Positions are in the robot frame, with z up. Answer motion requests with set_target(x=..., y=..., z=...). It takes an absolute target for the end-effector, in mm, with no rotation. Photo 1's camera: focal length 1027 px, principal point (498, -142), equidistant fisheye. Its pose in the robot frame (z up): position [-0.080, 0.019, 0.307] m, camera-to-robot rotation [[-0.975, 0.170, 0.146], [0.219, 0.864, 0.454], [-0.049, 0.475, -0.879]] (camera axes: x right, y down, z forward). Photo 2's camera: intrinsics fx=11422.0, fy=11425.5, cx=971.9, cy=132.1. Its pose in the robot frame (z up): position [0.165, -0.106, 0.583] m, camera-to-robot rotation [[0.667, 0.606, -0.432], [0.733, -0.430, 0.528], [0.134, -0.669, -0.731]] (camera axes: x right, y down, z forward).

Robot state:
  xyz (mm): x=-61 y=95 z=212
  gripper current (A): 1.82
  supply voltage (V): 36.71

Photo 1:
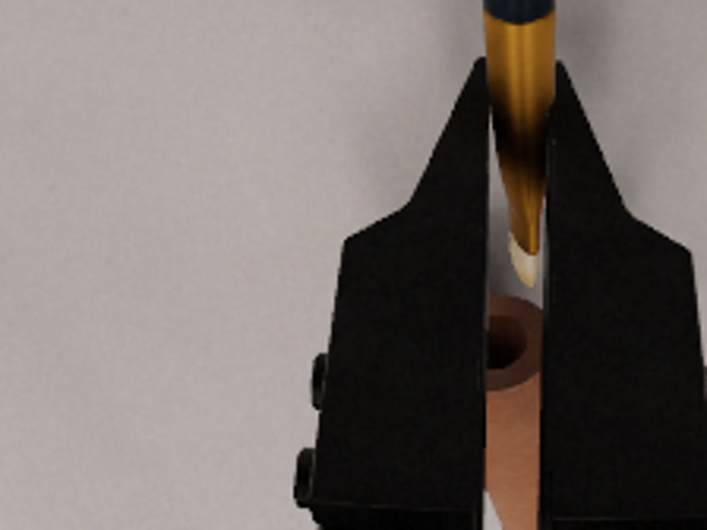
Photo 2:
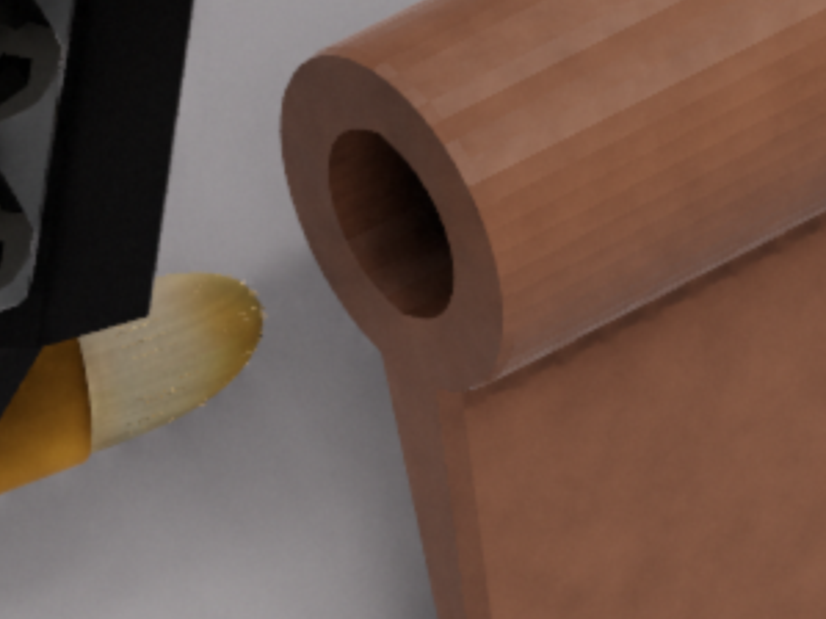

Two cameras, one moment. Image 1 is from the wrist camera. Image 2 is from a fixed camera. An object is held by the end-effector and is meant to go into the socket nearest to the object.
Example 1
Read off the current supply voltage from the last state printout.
36.71 V

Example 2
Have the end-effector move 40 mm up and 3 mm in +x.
set_target(x=-58, y=95, z=252)

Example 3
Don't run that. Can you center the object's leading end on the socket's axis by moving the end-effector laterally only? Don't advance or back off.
set_target(x=-57, y=95, z=220)
